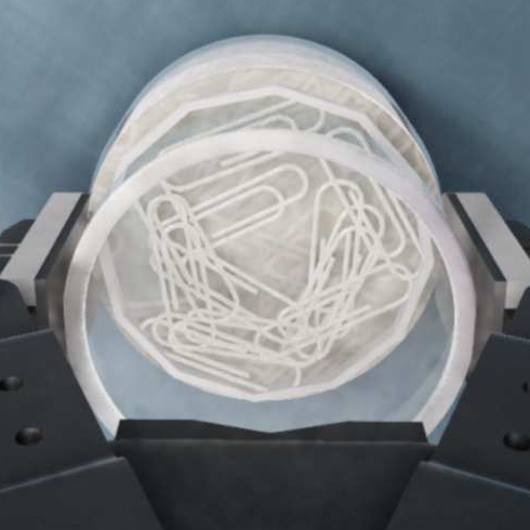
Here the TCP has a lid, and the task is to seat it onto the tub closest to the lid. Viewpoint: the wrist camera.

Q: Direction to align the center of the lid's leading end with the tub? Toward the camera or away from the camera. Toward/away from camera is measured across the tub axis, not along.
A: Toward
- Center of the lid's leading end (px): (268, 293)
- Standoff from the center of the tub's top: 2 mm
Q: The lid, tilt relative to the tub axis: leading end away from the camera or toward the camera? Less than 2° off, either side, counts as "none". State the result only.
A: none
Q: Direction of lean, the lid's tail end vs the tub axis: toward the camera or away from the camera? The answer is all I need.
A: Away
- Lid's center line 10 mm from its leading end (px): (268, 323)
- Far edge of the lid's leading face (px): (271, 454)
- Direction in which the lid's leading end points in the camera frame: [0.03, -0.31, 0.95]
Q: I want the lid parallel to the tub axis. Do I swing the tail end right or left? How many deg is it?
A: 0°
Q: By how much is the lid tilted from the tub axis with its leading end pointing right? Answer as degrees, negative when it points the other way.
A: 0
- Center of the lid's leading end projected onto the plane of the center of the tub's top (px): (267, 287)
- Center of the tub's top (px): (264, 252)
